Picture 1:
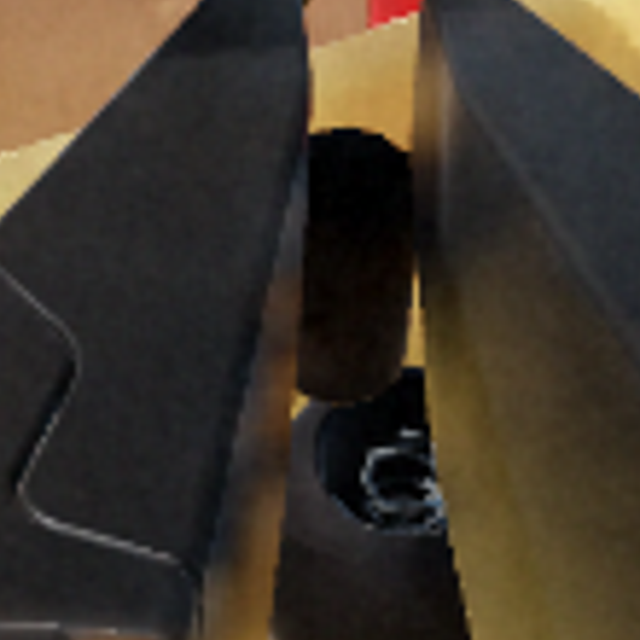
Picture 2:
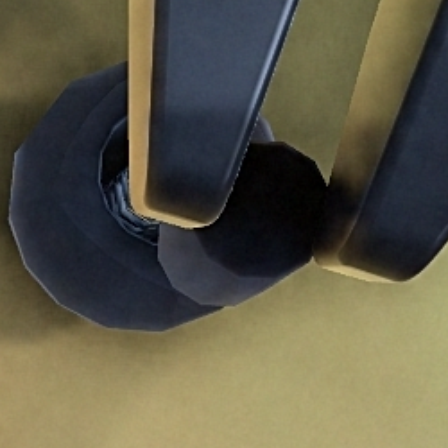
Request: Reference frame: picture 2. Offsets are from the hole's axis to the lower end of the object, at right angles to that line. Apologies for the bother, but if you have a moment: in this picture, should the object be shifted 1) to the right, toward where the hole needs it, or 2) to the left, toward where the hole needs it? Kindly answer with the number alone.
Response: 2
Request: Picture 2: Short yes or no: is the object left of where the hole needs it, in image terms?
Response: No
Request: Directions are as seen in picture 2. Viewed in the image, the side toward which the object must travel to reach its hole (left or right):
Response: Left
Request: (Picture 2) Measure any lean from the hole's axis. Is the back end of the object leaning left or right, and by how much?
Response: Left, 6°
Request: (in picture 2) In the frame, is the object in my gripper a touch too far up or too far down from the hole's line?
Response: down
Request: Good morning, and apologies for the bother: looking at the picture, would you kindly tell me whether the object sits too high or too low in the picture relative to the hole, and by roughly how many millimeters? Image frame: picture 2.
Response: Too low, by 5.1 mm
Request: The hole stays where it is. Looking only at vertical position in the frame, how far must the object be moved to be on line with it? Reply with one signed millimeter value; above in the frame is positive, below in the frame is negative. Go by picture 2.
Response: +5.1 mm
